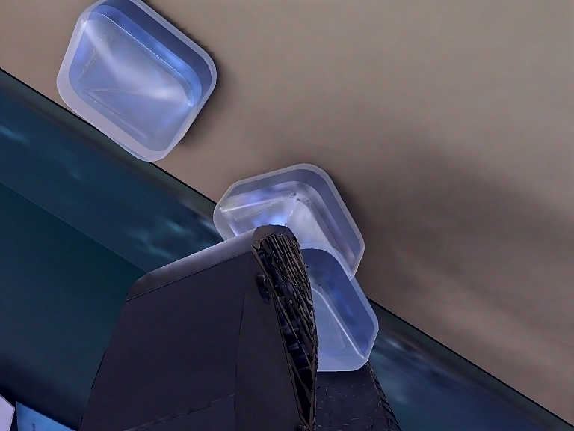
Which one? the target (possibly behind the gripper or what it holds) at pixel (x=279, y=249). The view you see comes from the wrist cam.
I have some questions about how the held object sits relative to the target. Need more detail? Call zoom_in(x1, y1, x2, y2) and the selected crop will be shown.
zoom_in(100, 70, 440, 410)
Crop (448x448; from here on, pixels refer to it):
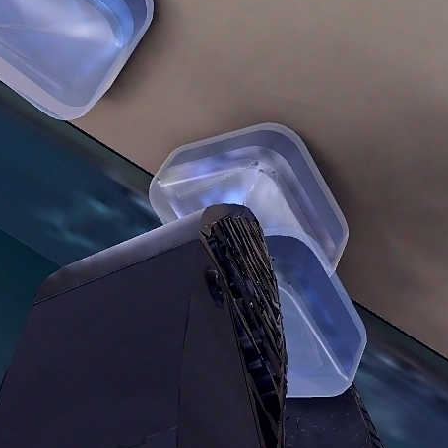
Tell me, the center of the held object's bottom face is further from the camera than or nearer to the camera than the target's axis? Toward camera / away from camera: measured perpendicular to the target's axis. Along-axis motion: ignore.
further
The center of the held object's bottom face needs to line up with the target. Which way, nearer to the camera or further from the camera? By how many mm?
3.7 mm nearer
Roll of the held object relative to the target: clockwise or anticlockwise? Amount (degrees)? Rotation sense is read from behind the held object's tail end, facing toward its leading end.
1 degree clockwise
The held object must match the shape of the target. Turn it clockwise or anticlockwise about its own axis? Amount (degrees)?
1 degree anticlockwise
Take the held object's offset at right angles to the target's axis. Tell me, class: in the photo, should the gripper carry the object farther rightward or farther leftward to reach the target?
It should carry it farther leftward.
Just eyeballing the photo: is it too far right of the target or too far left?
It's too far right.
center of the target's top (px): [236, 235]
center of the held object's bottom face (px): [272, 291]
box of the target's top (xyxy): [133, 155, 342, 301]
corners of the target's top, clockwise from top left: [133, 187], [265, 155], [342, 285], [212, 301]
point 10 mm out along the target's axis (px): [218, 267]
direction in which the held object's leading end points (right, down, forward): [0.37, -0.62, 0.69]
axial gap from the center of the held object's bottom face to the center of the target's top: 5.9 mm
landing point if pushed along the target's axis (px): [281, 272]
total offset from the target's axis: 12.8 mm
